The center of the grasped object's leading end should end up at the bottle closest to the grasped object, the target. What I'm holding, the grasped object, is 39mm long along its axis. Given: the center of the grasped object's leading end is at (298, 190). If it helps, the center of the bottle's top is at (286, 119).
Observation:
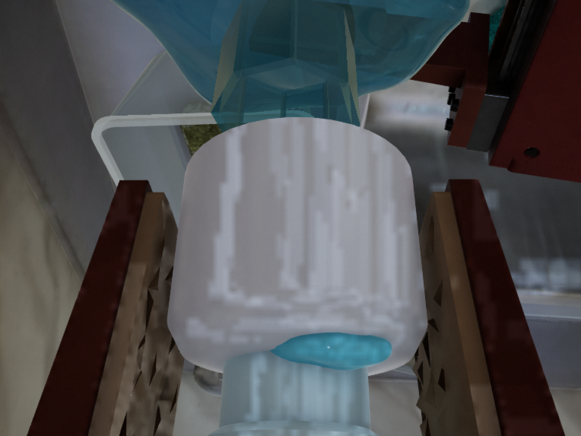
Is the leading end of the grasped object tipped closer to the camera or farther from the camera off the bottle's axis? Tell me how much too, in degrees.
closer, 6.5°
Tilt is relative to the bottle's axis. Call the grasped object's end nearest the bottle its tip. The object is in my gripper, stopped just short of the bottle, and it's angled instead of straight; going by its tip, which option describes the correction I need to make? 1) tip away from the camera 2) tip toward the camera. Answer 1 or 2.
1
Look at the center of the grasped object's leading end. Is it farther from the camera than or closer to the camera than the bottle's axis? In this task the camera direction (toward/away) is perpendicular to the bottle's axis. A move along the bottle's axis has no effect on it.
closer
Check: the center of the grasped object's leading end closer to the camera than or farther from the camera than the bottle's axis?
closer
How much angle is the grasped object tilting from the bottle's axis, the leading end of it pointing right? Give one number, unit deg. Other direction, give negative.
-0.6
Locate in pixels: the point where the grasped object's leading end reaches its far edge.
(295, 240)
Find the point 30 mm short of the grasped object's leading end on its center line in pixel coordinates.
(296, 420)
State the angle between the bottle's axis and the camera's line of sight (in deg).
43.8°
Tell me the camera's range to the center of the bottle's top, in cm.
9.1 cm
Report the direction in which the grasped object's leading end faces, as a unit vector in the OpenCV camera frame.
[0.01, -0.88, 0.48]
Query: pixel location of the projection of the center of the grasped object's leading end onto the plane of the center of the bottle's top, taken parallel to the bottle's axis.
(299, 89)
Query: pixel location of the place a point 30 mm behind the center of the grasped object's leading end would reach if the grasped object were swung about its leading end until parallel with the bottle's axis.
(294, 413)
